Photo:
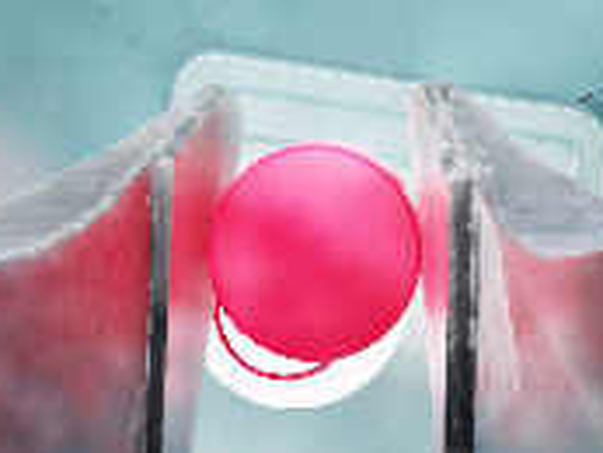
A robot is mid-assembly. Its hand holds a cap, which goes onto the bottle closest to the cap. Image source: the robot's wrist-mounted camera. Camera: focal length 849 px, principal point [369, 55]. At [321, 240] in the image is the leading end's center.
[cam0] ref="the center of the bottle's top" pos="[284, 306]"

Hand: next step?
Tilt the cap's back end 5° right and 8° up in the image, pivoting on its leading end. Move the cap 7.1 mm left and 12.4 mm down in the image. Then slide it straight on.
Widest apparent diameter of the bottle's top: 134 px
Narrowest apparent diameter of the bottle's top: 127 px
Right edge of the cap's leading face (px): [422, 241]
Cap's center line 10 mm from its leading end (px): [315, 250]
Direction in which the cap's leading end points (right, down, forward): [0.03, 0.07, 1.00]
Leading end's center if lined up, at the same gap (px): [274, 322]
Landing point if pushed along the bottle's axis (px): [322, 241]
